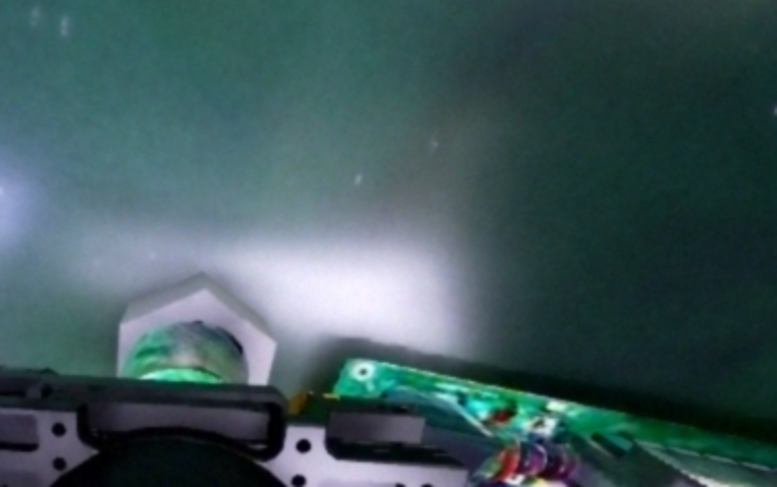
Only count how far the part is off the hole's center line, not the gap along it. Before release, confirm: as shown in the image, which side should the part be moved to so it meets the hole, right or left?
Right
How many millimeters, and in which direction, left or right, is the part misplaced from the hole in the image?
3.9 mm, left
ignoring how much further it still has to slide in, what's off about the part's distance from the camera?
it's too close
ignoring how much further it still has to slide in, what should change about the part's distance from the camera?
make it farther
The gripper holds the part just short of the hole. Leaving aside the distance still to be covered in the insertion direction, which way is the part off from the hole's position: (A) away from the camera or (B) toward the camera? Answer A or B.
B
